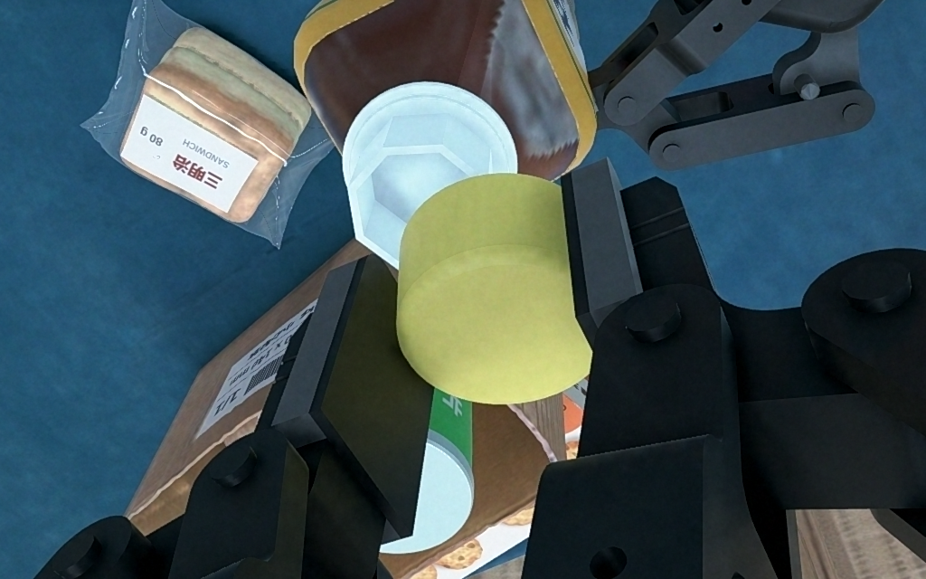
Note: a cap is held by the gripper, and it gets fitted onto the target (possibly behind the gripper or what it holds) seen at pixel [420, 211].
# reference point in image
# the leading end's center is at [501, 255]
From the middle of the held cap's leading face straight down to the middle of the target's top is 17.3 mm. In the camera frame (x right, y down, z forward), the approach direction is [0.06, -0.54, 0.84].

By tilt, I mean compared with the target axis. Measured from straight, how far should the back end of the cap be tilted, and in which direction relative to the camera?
9°, toward the camera
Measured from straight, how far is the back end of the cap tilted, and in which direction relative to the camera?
9°, away from the camera
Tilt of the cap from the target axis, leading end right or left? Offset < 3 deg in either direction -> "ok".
left
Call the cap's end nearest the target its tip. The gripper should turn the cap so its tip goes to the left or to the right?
So the tip goes to the right.
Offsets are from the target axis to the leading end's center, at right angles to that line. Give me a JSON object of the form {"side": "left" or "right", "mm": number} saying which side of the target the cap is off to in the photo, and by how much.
{"side": "right", "mm": 13.8}
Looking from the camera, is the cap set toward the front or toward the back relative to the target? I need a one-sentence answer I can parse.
It is set toward the front.
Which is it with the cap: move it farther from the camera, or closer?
Move it farther from the camera, 3.4 mm.
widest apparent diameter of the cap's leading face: 203 px
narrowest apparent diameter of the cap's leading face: 155 px
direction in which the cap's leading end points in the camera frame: [-0.01, -0.67, 0.74]
